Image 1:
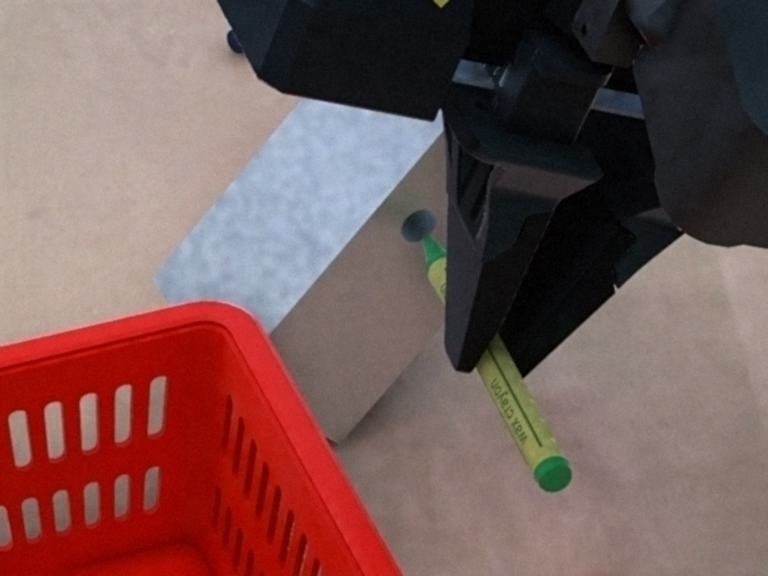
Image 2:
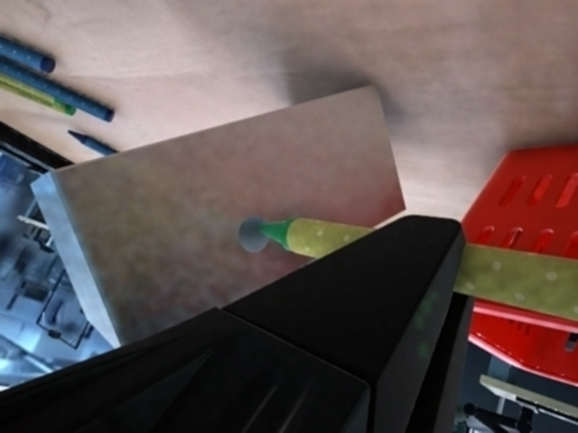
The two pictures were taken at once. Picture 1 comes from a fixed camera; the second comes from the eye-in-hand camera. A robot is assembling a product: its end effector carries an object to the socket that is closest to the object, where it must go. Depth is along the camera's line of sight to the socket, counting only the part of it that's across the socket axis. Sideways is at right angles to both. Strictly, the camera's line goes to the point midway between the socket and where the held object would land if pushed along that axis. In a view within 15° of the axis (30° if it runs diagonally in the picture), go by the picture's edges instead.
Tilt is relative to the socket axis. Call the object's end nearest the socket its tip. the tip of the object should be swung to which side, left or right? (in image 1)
left

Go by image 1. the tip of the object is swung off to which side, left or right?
right

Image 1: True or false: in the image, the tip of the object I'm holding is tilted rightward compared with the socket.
True

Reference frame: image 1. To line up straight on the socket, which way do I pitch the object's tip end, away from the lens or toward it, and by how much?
Toward the lens, 6.2°

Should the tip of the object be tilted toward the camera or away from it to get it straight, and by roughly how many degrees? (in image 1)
Toward the camera, 6.2°

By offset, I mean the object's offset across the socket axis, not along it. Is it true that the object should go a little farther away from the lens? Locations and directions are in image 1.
No
